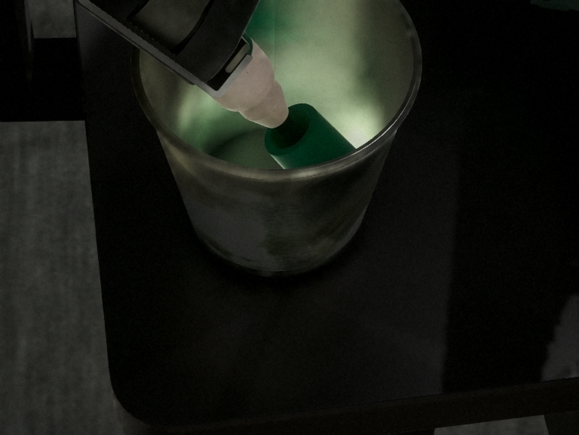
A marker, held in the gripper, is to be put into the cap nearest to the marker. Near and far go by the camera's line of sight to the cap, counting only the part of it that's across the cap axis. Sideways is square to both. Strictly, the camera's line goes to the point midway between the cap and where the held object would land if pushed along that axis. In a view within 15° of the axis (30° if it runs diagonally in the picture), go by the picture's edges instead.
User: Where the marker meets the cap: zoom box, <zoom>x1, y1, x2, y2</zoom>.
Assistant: <zoom>200, 50, 360, 210</zoom>
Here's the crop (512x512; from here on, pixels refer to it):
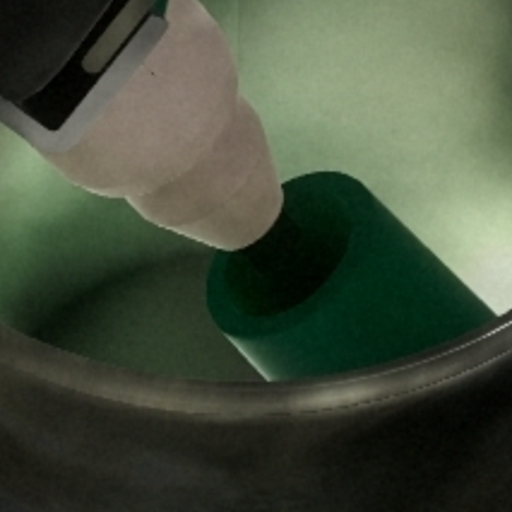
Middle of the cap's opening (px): (287, 252)
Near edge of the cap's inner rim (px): (320, 287)
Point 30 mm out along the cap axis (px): (73, 31)
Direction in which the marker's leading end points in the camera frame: [0.53, 0.53, 0.66]
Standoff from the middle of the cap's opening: 4.0 mm
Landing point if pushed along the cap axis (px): (316, 282)
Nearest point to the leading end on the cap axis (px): (260, 224)
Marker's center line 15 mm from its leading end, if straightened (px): (182, 144)
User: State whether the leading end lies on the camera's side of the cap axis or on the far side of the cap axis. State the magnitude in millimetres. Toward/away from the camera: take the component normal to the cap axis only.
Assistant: 5.5 mm to the camera's side
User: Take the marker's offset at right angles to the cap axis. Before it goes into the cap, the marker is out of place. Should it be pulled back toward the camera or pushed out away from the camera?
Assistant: Pushed out
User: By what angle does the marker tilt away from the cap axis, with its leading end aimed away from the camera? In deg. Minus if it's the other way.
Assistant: 2
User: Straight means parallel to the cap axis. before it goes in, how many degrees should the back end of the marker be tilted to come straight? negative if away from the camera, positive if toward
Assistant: -2°
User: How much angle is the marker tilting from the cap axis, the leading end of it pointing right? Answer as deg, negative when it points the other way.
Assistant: -1
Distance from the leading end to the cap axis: 5.5 mm
